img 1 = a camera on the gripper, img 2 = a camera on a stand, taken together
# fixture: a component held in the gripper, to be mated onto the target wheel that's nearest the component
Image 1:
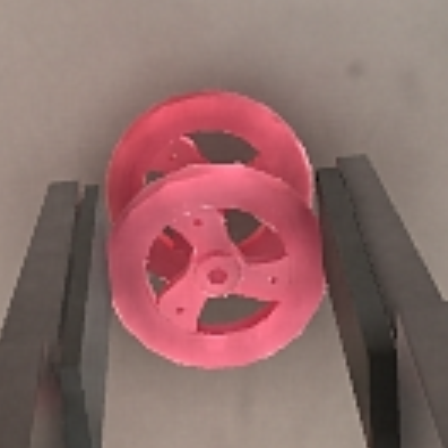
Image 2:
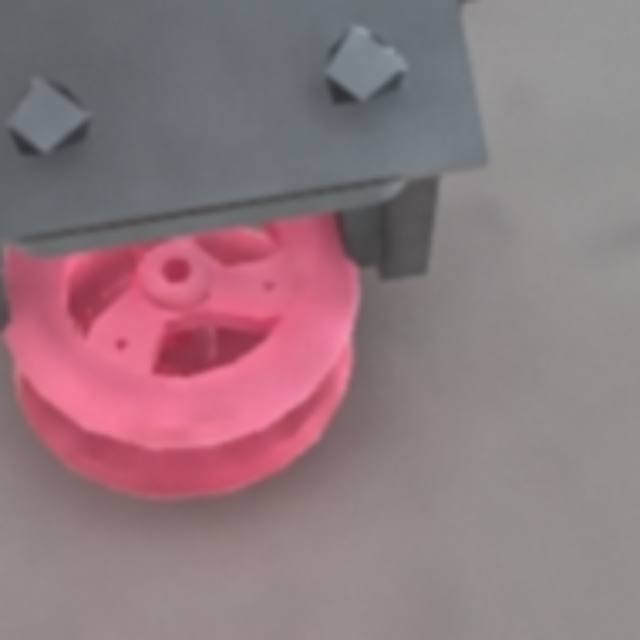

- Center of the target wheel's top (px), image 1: (209,197)
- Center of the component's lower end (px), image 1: (215,258)
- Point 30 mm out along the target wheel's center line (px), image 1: (214,278)
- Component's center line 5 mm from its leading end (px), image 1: (217,276)
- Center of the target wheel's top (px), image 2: (179,337)
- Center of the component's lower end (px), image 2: (180,303)
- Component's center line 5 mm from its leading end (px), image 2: (176,270)
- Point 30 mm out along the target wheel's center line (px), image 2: (146,105)
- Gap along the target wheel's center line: 10.7 mm
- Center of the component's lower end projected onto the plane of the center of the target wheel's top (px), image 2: (191,381)
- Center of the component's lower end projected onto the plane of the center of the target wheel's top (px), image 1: (214,230)

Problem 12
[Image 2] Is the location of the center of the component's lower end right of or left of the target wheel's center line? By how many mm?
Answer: 0.5 mm right

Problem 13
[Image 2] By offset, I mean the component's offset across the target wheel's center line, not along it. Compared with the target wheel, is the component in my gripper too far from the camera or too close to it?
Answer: It's too close to the camera.

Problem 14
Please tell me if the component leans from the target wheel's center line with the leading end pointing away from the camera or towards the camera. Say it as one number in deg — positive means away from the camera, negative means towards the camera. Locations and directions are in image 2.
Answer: 7.6

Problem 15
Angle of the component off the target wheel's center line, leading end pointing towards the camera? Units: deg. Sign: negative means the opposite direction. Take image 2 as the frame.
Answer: -7.6

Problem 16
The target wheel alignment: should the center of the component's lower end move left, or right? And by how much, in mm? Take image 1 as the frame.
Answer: 0.4 mm left
